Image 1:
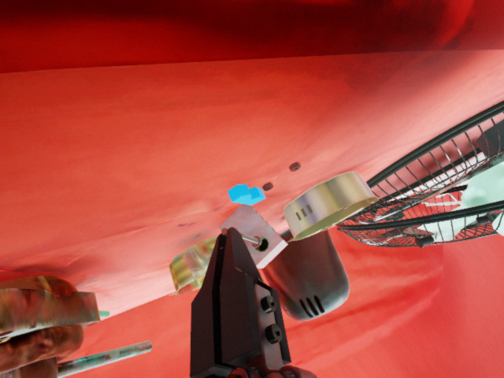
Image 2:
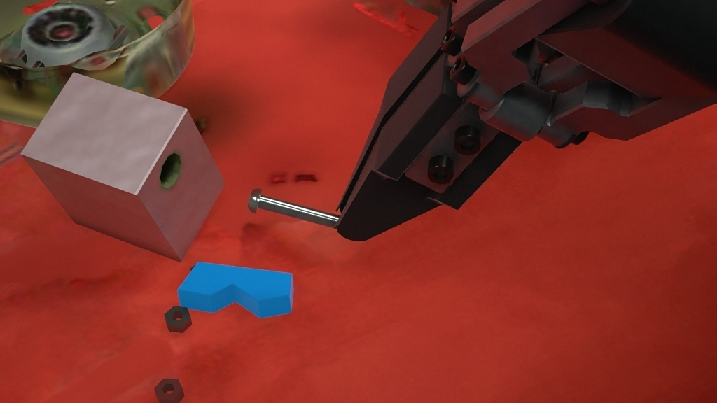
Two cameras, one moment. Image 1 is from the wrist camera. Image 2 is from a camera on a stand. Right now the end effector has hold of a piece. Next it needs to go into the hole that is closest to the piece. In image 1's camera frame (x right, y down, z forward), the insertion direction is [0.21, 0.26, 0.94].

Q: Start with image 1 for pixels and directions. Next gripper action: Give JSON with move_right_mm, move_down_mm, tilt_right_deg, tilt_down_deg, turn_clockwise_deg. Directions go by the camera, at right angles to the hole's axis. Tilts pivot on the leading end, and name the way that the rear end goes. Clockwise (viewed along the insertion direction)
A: {"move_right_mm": -2.8, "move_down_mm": -1.0, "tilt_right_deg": 24, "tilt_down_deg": 6, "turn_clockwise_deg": 0}
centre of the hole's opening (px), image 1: [261, 244]
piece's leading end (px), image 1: [258, 242]
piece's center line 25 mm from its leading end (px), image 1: [229, 232]
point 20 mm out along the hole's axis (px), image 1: [254, 241]
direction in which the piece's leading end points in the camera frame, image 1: [0.59, 0.32, 0.74]
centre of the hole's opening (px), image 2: [170, 170]
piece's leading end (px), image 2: [248, 198]
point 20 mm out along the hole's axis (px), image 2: [241, 194]
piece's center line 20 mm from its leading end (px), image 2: [331, 220]
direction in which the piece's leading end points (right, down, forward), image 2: [-0.96, -0.26, -0.09]
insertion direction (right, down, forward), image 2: [-0.89, -0.30, 0.34]
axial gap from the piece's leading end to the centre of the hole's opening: 23.5 mm
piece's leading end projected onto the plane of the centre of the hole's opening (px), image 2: [164, 169]
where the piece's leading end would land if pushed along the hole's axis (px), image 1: [265, 245]
